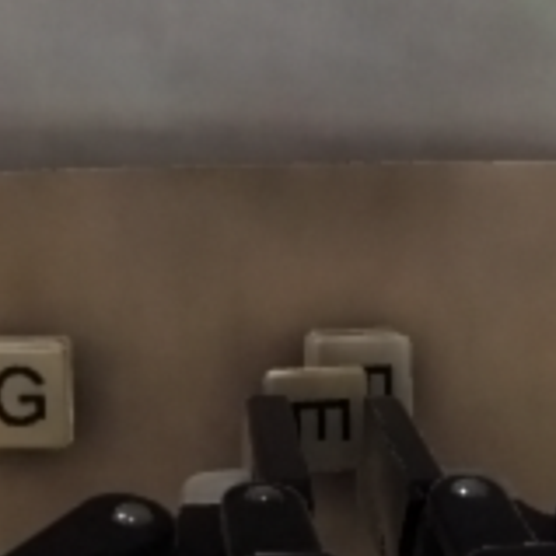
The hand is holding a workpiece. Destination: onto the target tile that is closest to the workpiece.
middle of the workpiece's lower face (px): (314, 417)
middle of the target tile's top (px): (364, 386)
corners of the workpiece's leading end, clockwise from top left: (263, 370), (363, 365), (364, 463), (266, 469)
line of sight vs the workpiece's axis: 13°
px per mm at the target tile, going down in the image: 5.1
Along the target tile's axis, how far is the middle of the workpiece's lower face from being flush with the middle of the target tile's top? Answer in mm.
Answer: Can't tell exactly from nearly end-on: probably 0 to 16 mm. A look from the side would help.
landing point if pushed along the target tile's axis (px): (313, 415)
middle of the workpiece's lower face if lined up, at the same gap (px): (367, 387)
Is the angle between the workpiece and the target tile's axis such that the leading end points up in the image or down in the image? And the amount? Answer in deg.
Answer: Unclear from this view: somewhere between 9° up and 23° down. A closer look or another angle would help.
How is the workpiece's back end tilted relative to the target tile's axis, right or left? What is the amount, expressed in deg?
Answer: Hard to tell from this view: somewhere between 4° left and 29° right. I'd look again from closer, or from another side.
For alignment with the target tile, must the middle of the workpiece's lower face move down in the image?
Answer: no
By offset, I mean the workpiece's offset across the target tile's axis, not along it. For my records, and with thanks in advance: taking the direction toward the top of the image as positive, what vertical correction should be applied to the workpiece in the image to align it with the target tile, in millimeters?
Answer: +5.7 mm
